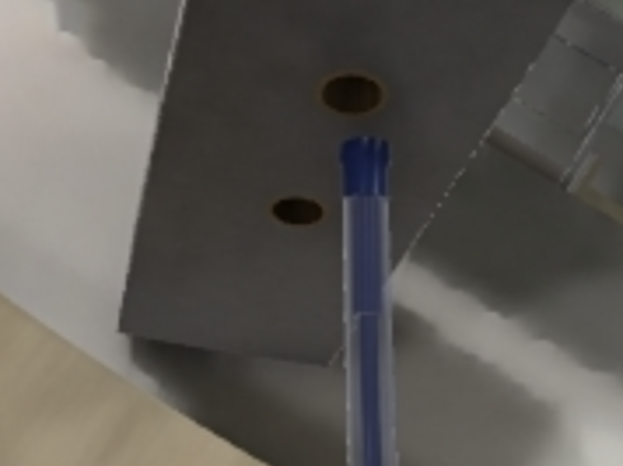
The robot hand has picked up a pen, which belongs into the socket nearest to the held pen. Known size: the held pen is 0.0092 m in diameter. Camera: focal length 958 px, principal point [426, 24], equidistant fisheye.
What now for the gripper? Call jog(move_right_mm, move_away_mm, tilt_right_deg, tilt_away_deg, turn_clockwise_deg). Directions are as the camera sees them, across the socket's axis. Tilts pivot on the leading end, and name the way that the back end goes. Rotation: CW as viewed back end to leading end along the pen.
jog(-2.4, -7.1, -2, -16, 0)
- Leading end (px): [364, 146]
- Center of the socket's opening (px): [351, 94]
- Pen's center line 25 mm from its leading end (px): [367, 286]
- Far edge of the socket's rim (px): [351, 114]
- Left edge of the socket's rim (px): [320, 94]
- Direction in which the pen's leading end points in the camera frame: [-0.04, -0.88, 0.47]
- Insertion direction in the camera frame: [-0.03, -0.72, 0.69]
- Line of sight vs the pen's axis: 69°
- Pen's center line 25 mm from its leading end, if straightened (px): [363, 271]
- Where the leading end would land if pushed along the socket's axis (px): [365, 120]
